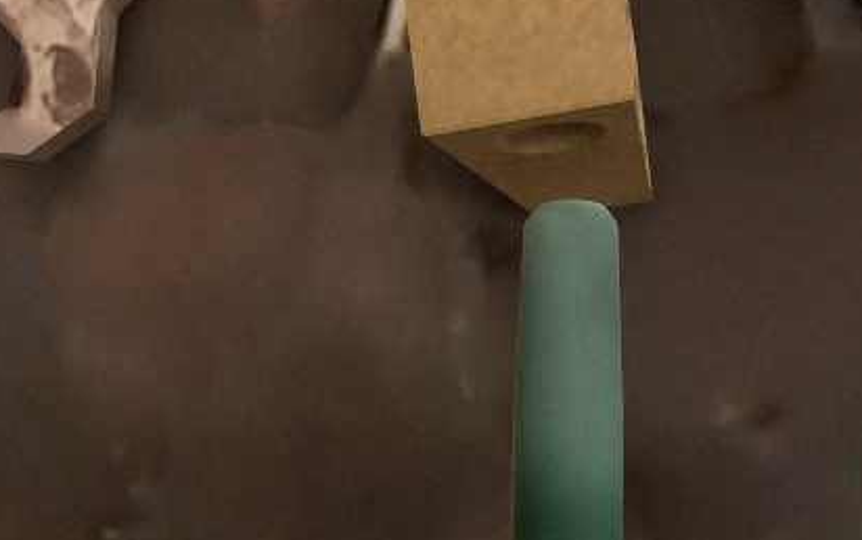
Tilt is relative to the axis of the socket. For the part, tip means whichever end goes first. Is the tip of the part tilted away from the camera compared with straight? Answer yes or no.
yes
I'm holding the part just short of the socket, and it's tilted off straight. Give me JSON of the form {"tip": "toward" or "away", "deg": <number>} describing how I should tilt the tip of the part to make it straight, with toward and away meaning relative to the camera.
{"tip": "toward", "deg": 8}
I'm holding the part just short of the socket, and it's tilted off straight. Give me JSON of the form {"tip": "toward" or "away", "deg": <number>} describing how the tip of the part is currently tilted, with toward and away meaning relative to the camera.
{"tip": "away", "deg": 8}
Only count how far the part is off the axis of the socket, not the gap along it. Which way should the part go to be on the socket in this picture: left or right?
left
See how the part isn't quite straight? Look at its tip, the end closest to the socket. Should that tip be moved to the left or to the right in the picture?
Left
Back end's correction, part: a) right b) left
a
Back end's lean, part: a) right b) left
b
